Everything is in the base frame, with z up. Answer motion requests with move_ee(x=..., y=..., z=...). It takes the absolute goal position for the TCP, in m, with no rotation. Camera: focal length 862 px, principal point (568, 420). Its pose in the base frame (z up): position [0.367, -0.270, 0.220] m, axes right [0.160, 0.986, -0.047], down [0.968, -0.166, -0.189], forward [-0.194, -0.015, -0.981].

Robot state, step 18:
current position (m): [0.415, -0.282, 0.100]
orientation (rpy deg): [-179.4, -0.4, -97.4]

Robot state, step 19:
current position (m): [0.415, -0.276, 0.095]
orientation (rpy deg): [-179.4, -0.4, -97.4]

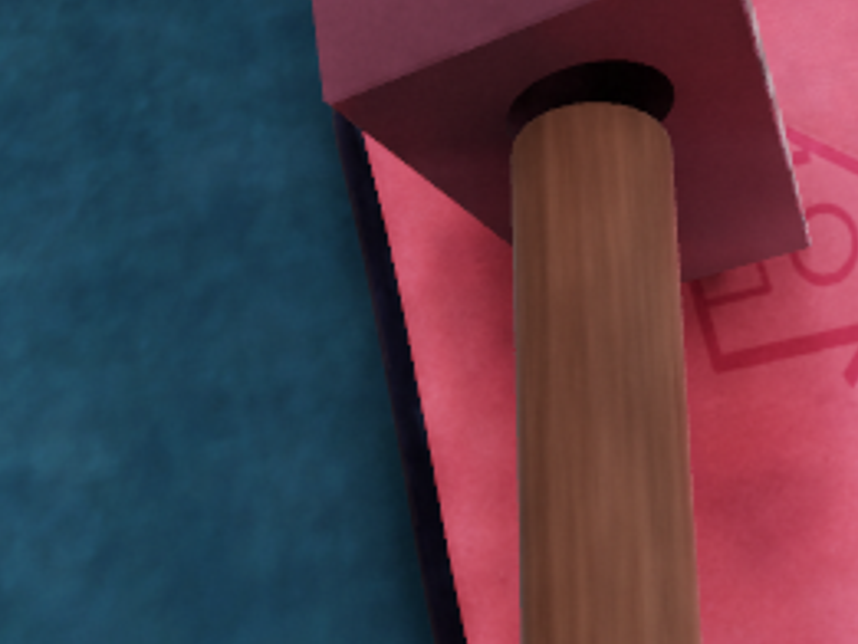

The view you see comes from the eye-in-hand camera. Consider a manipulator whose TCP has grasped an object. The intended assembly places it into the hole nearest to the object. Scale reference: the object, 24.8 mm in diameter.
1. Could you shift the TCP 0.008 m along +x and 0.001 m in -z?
move_ee(x=0.423, y=-0.276, z=0.094)
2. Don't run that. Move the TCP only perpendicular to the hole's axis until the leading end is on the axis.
move_ee(x=0.415, y=-0.276, z=0.099)
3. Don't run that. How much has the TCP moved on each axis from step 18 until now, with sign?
[0.000, 0.006, -0.005]
